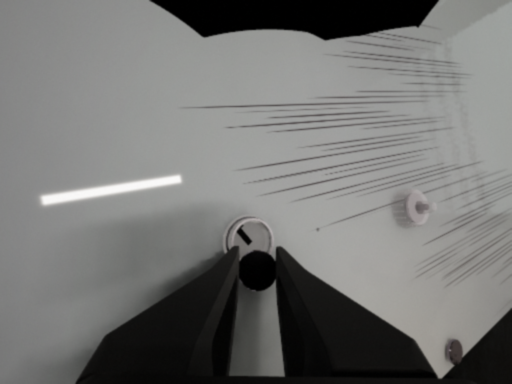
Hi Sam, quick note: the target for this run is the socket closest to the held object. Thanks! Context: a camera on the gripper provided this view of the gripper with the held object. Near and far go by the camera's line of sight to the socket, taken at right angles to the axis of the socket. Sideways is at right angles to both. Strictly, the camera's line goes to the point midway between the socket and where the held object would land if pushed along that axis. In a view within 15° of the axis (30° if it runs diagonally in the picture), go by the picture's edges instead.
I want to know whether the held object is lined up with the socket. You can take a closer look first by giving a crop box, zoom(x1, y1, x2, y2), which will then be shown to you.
zoom(160, 200, 300, 340)
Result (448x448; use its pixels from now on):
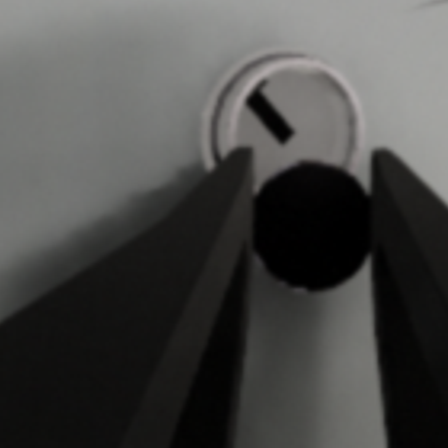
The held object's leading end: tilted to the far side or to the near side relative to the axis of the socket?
far side
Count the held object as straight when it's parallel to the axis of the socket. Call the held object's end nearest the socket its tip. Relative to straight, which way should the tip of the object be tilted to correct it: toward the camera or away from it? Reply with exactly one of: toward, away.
toward
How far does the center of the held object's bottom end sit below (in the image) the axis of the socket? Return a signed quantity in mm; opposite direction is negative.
+13.0
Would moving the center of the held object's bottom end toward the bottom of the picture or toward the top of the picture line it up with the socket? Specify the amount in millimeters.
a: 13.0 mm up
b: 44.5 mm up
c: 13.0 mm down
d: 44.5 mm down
a
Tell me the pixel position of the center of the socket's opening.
(299, 133)
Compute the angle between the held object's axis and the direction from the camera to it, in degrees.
10°
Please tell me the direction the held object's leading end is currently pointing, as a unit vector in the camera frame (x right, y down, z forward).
[0.00, 0.15, 0.99]
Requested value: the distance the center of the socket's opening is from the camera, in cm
13.1 cm
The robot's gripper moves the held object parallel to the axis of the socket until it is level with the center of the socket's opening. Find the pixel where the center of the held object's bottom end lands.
(300, 217)
